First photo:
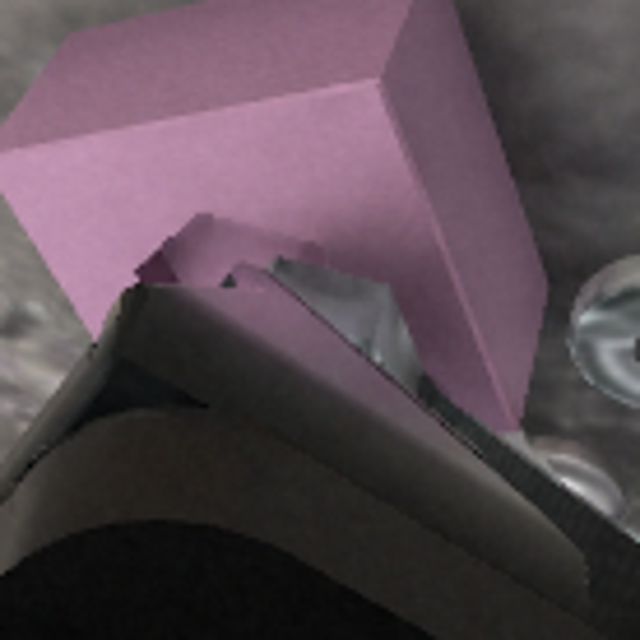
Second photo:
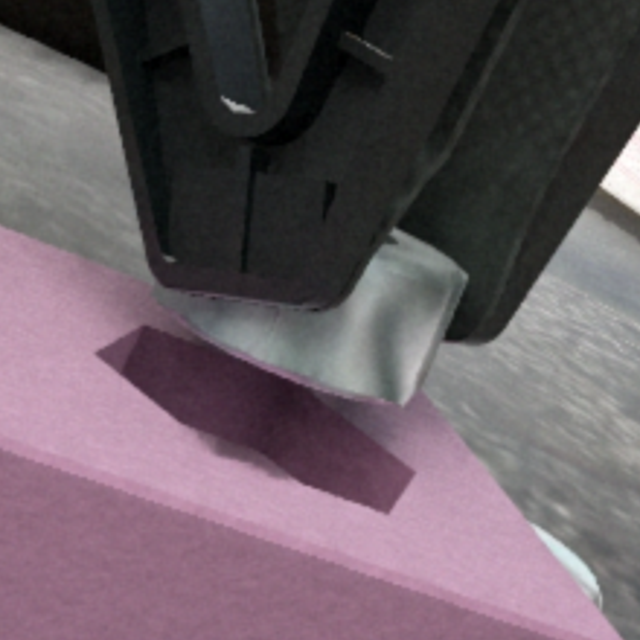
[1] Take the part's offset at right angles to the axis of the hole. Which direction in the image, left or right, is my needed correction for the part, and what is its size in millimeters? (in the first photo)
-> Left, 8.0 mm

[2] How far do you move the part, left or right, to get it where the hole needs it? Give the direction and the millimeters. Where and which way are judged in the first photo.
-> 8.0 mm left

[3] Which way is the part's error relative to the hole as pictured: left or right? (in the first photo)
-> Right

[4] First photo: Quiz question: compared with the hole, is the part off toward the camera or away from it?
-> Toward it

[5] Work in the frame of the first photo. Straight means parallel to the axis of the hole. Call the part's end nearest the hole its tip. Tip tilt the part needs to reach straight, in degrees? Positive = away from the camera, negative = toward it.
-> -5°

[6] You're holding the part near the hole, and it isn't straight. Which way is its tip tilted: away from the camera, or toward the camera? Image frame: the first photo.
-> away
